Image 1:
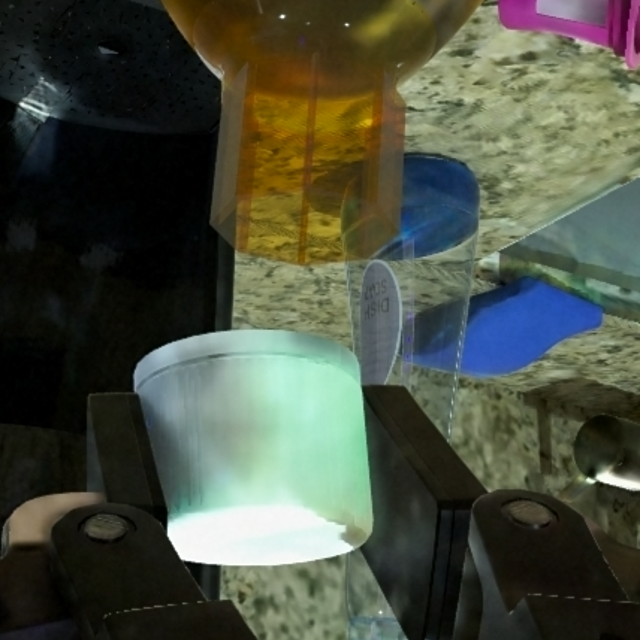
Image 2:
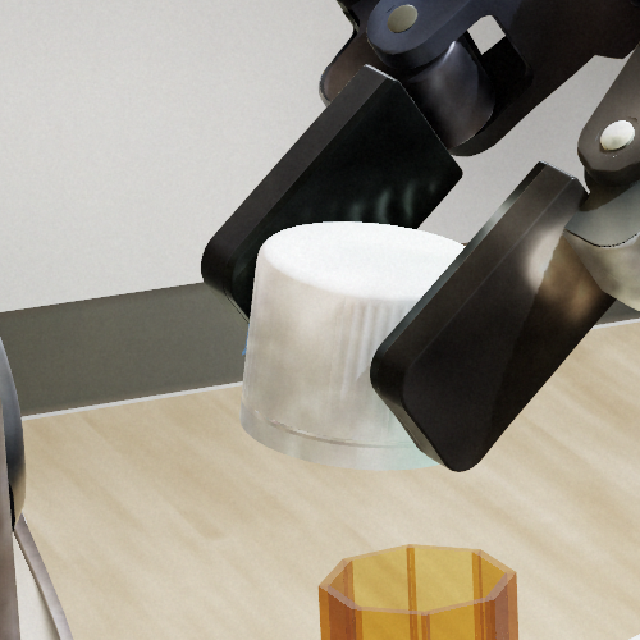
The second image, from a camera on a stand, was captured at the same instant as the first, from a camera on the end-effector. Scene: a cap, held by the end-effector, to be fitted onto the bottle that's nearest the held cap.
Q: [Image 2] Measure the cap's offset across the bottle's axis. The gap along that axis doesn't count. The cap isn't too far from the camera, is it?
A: Yes, it is.
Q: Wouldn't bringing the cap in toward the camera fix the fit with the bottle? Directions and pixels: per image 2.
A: Yes
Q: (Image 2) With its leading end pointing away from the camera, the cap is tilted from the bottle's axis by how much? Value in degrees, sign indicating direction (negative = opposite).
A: +2
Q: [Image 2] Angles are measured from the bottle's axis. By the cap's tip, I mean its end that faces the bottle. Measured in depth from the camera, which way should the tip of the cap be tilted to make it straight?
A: Toward the camera
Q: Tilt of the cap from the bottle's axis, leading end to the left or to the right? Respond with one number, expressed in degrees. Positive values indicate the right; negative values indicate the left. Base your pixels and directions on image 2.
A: -8
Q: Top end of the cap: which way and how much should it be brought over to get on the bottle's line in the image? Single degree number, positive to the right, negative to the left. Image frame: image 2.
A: -8°
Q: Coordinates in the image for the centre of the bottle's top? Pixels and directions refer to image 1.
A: [303, 229]
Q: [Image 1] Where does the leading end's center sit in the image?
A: [244, 372]
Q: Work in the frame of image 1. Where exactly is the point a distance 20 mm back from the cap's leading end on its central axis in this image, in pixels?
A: [250, 508]
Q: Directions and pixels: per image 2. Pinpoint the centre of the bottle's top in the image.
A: [417, 578]
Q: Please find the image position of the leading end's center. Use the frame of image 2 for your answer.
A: [357, 427]
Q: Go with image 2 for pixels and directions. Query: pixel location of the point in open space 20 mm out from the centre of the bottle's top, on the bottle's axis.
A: [411, 439]
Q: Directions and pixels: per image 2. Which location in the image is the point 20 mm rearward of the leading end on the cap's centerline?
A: [370, 287]
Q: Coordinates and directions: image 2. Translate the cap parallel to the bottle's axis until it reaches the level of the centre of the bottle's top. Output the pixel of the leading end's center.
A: [364, 576]
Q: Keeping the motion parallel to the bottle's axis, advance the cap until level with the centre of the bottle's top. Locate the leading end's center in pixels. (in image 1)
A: [257, 236]
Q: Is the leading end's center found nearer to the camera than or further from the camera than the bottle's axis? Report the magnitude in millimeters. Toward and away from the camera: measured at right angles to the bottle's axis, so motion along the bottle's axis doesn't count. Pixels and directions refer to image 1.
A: further, 3.5 mm
